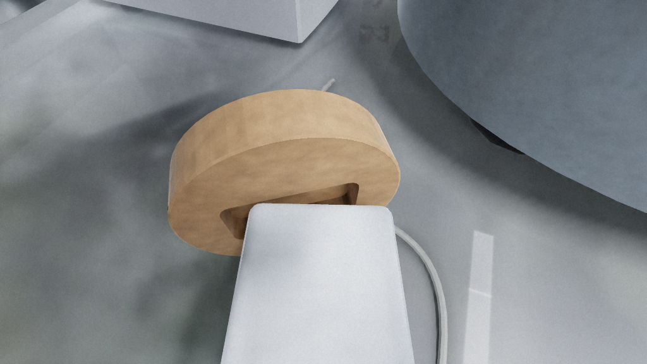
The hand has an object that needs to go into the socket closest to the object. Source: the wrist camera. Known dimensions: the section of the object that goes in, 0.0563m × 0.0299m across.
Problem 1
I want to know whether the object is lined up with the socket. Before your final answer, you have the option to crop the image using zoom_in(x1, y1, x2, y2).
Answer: zoom_in(170, 44, 490, 364)
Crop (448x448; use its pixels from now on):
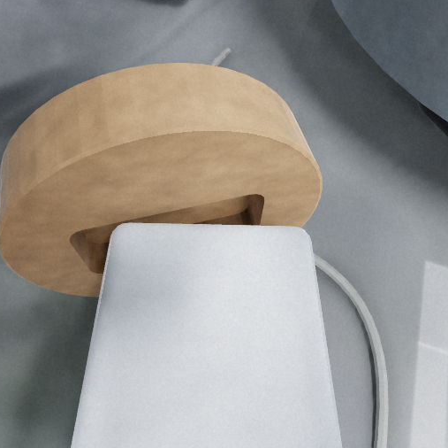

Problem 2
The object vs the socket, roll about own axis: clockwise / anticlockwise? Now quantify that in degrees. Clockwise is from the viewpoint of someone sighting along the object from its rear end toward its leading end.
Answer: 1° clockwise

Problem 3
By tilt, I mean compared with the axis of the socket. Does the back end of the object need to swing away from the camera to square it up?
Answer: Yes

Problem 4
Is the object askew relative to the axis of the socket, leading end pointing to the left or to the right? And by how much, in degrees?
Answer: 15° right

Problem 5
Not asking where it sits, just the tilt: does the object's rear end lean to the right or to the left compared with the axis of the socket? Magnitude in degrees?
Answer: 15° left

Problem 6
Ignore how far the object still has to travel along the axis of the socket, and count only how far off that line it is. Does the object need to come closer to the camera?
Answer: No.

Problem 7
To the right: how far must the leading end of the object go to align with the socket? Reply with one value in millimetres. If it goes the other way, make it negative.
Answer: -10.8

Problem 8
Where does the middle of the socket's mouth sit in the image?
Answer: x=173, y=236

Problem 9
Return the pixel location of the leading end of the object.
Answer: x=211, y=243

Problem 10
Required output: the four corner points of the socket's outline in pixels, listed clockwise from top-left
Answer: x=64, y=233, x=267, y=190, x=256, y=239, x=93, y=276

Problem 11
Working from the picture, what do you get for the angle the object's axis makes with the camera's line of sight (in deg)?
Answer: 61

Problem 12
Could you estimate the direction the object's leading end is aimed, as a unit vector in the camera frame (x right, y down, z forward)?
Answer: [0.01, -0.81, 0.59]

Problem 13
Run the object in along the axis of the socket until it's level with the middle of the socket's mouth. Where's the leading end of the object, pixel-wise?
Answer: x=206, y=224

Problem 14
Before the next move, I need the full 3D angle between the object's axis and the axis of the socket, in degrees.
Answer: 15
